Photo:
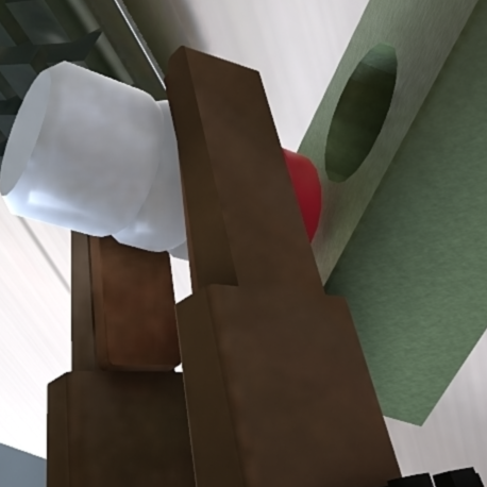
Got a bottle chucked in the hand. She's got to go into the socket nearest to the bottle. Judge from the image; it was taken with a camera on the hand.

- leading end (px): (284, 216)
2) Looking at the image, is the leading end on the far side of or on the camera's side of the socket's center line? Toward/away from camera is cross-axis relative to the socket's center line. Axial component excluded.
far side
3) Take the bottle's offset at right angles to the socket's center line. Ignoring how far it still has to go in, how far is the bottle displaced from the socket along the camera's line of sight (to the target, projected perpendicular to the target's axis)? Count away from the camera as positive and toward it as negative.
+5.4 mm
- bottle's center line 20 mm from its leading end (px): (178, 182)
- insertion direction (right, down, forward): [0.93, 0.33, 0.19]
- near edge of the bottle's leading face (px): (319, 234)
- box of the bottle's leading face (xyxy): [248, 156, 325, 279]
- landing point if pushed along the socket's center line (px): (306, 224)
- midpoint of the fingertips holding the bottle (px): (158, 122)
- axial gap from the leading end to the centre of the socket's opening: 4.0 mm
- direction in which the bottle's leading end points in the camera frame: [0.83, 0.31, 0.46]
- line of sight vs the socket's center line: 71 degrees
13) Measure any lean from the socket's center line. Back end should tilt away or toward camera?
away
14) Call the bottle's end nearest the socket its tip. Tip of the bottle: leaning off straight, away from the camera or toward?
Away
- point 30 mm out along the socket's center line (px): (178, 45)
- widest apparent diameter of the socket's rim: 150 px
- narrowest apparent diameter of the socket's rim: 50 px
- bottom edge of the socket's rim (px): (333, 183)
